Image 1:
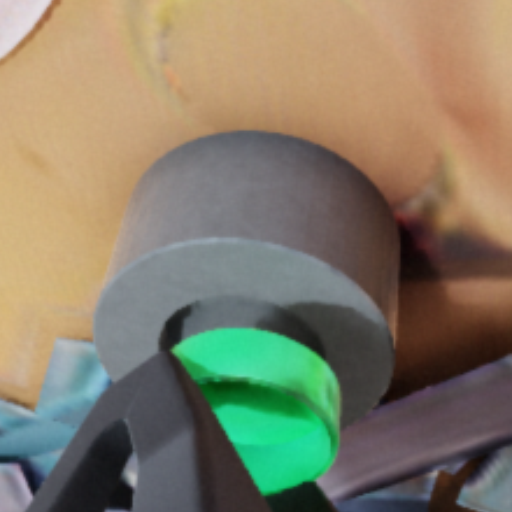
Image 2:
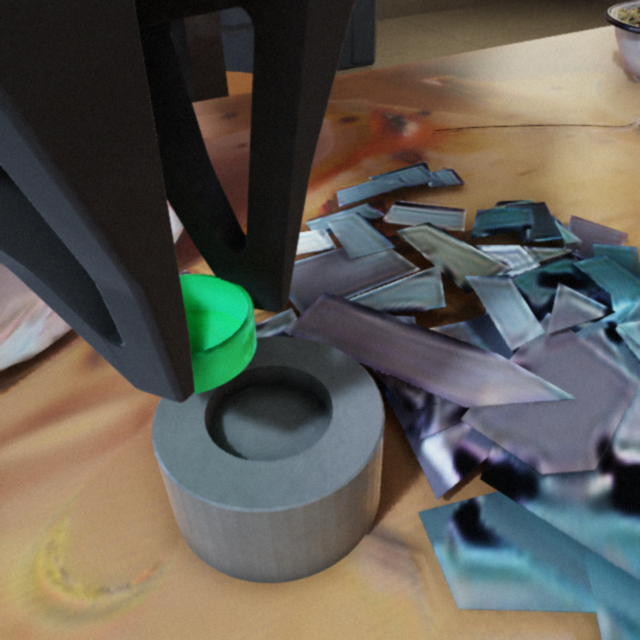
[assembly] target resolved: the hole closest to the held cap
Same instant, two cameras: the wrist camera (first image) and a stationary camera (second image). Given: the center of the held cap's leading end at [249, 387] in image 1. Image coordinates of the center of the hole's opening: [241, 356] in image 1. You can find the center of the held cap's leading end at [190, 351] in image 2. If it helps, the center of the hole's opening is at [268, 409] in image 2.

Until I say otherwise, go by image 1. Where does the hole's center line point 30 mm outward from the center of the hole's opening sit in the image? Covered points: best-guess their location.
[218, 489]
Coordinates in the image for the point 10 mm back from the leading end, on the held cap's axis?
[241, 436]
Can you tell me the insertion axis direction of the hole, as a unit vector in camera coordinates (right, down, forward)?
[0.12, -0.78, 0.61]
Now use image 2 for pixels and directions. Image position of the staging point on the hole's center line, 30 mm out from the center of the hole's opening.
[257, 312]
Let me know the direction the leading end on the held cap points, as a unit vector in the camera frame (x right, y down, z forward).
[0.03, 0.78, 0.62]
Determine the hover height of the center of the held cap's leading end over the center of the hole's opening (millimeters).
20
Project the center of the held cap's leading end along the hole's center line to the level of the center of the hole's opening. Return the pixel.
[204, 412]
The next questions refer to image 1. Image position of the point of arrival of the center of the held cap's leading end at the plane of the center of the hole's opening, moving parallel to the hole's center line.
[263, 299]
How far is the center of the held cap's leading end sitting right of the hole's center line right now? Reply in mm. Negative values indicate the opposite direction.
2
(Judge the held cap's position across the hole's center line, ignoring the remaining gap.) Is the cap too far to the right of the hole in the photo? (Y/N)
Y
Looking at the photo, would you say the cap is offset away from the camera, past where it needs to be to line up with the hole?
No
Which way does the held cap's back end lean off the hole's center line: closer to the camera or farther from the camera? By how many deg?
0°
